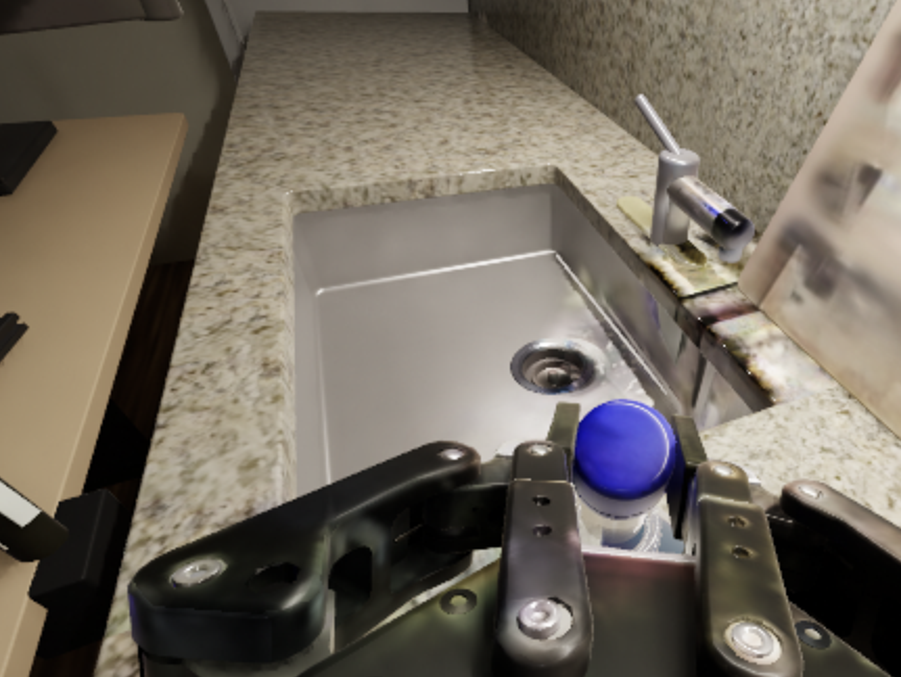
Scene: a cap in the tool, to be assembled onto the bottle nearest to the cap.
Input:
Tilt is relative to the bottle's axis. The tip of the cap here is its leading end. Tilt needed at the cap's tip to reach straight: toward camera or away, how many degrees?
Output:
Toward, 17°
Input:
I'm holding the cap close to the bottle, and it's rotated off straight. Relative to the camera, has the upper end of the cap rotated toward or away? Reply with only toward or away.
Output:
toward
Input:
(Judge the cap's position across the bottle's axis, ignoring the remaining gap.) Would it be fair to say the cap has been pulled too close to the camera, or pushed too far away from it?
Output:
pushed
